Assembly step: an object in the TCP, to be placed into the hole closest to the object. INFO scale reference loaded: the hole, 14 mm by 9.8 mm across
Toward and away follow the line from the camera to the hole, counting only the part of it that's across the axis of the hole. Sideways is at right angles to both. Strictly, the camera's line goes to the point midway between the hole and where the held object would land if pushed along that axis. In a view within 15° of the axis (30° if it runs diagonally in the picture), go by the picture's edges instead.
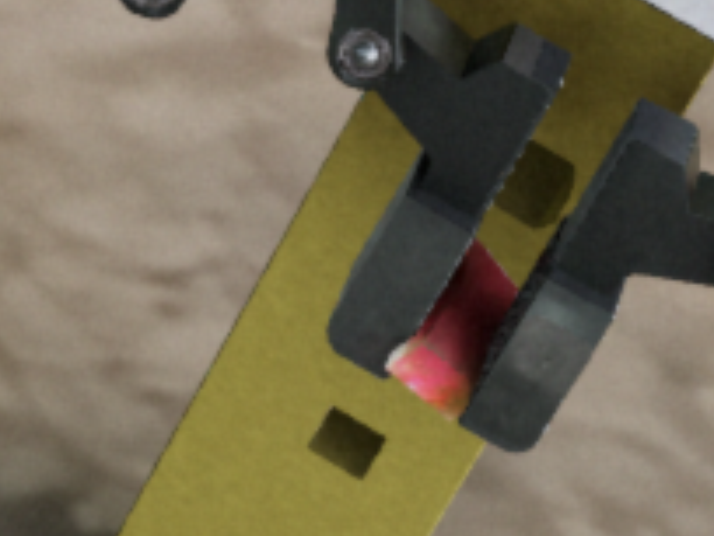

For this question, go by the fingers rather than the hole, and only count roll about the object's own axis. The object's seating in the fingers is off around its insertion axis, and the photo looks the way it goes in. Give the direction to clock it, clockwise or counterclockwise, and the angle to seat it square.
counterclockwise, 25°
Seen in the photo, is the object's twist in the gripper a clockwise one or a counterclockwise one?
It's a clockwise twist.
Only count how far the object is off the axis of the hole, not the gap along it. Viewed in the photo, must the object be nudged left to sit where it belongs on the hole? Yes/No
Yes
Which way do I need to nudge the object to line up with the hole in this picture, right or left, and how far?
Left, 2.9 mm
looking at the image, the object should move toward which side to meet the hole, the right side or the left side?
the left side
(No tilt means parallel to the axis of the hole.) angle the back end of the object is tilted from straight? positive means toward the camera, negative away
+8°
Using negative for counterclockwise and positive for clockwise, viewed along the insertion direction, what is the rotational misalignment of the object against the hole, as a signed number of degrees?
+26°
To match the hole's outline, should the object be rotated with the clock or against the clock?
against
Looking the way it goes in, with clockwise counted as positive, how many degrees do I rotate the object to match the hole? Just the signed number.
-26
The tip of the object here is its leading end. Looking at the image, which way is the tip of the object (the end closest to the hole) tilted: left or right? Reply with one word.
left
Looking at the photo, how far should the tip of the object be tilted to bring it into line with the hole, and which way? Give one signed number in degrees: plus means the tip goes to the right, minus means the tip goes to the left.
4°
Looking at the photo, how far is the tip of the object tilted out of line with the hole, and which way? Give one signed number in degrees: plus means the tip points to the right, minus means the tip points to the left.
-4°
